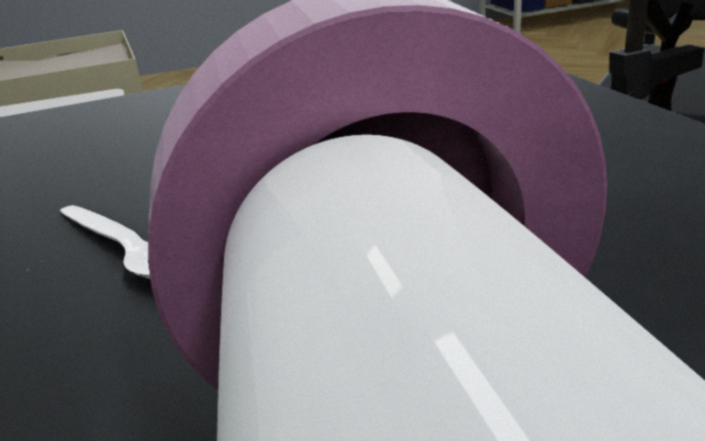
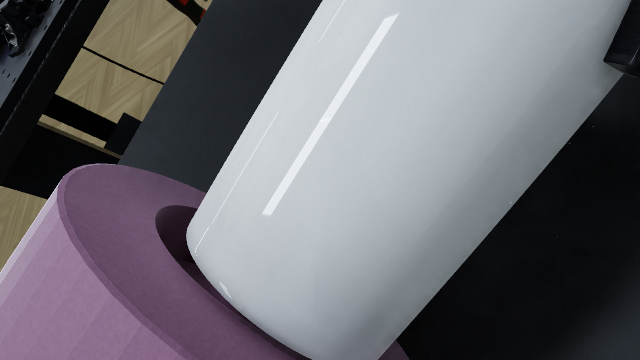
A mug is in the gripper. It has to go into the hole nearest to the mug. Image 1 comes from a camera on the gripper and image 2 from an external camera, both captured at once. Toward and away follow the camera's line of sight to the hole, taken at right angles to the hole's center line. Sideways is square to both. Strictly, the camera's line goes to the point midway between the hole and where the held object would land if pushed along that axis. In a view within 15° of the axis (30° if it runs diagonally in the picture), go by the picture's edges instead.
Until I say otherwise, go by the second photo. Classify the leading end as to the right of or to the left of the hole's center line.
Right

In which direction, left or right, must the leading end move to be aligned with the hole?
Left

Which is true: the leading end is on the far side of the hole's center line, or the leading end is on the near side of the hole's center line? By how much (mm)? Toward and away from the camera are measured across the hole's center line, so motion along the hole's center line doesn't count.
Near side, 8.6 mm
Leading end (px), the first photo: (354, 254)
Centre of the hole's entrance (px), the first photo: (393, 250)
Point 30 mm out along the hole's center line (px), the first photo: (430, 311)
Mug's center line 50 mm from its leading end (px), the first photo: (409, 377)
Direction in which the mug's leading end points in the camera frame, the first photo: [-0.22, -0.45, 0.86]
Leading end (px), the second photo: (281, 289)
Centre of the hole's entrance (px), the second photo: (263, 272)
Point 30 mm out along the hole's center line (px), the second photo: (315, 197)
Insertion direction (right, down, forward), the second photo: [-0.57, 0.82, 0.04]
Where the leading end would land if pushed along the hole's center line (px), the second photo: (279, 293)
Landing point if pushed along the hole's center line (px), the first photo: (352, 251)

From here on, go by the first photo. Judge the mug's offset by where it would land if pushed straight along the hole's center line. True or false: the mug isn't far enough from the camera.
True

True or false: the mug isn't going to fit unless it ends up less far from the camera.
False
